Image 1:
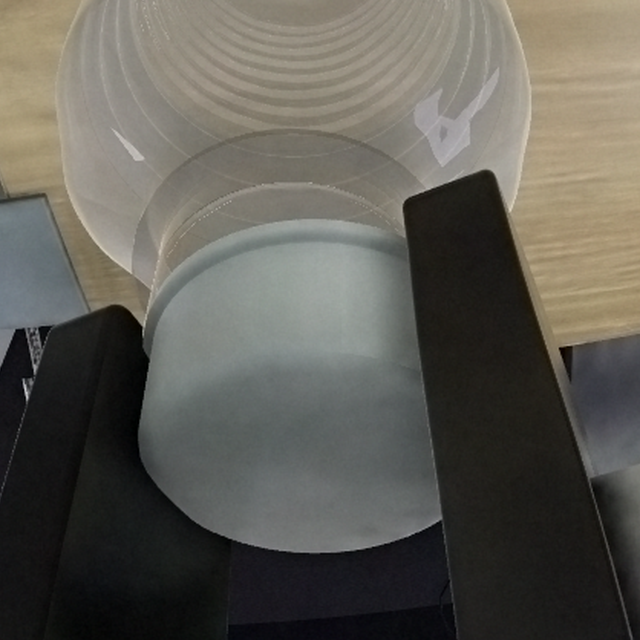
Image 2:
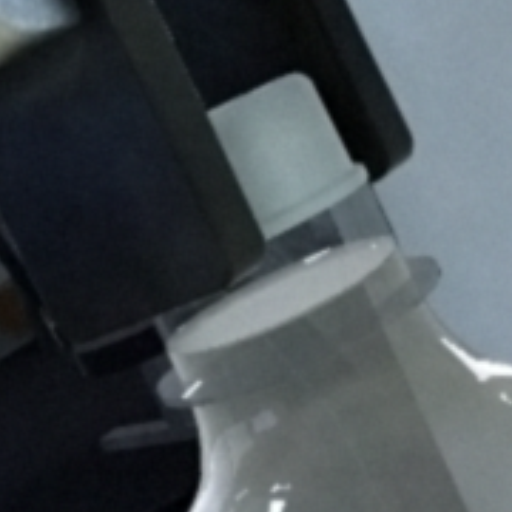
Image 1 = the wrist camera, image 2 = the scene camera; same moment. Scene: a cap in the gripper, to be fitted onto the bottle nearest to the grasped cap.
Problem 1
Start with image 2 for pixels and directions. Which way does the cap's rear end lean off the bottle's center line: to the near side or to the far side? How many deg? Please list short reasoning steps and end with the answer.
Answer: If it were straight, the cap would be seen about 81° from end-on
It's seen about 85° from end-on
Its rear end leans 85 - 81 = 4° to the far side, so its leading end points to the near side
=> Far side, 4°

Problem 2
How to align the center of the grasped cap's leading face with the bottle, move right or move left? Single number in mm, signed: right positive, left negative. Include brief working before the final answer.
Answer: Leading end at [236, 240], bottle at [280, 293]
Gap along the axis ≈ 6.9 mm
Pushed straight on, it lands at [265, 302]
Its miss has a component of 17.2 px left
Scale that way ≈ 10.1 px/mm
Offset = 17.2 / 10.1 = 1.7 mm
=> 1.7

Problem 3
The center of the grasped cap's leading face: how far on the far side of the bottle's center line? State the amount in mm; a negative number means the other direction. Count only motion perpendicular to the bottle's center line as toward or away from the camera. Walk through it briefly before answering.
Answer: Image 2: leading end at [236, 240], bottle at [280, 293]
Image 1: leading end at [315, 354], bottle at [292, 301]
Let g be the gap along the axis, d the offset away from image 2's camera, and s the offset to the right in image 2
s ≈ -1.7 mm
In image 2 it looks 6.6 mm out along the axis: 0.98 g + 0.19 d = 6.6
In image 1 it looks 4.4 mm out along the axis: 0.63 g + 0.68 d - 0.38 s = 4.4
Solving: g = 6.9 mm, d = -0.9 mm
=> -0.9

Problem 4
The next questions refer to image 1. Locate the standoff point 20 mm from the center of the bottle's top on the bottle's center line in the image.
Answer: [293, 475]

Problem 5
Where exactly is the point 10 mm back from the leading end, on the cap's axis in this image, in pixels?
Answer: [314, 449]

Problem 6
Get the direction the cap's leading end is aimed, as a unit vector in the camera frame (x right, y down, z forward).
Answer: [-0.03, -0.58, 0.81]

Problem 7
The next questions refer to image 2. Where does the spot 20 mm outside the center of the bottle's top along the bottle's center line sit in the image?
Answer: [194, 111]

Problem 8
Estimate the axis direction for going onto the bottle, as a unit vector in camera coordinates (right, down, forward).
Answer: [0.43, 0.89, 0.17]

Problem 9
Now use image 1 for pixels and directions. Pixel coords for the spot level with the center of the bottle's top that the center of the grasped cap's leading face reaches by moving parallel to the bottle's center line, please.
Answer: [313, 302]
